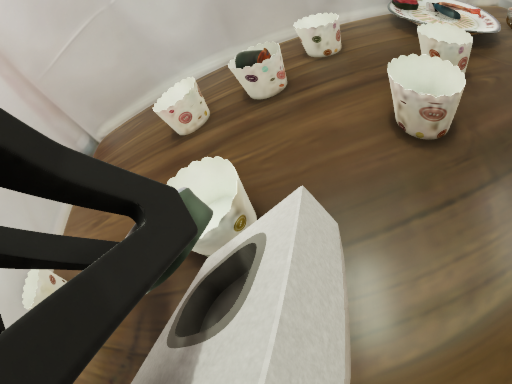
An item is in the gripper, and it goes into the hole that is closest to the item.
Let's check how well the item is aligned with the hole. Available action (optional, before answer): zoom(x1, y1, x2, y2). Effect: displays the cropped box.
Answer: zoom(90, 160, 300, 370)
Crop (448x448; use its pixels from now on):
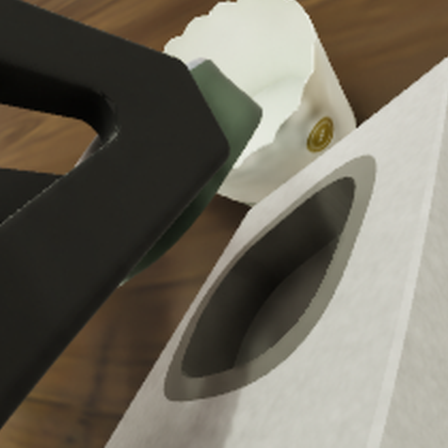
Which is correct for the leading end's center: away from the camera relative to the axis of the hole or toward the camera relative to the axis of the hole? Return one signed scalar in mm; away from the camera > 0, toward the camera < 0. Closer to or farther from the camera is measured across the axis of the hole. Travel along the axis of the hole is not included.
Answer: 1
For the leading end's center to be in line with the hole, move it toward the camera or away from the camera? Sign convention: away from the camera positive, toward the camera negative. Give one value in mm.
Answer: -1
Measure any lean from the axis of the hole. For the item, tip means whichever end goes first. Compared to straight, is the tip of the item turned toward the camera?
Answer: No
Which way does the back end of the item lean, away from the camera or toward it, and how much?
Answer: Toward the camera, 3 degrees.
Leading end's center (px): (184,202)
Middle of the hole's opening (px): (265,277)
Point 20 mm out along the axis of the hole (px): (165,191)
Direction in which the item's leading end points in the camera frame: [0.69, 0.69, 0.20]
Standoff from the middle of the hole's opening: 17 mm
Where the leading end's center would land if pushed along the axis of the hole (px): (266,272)
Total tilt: 3 degrees
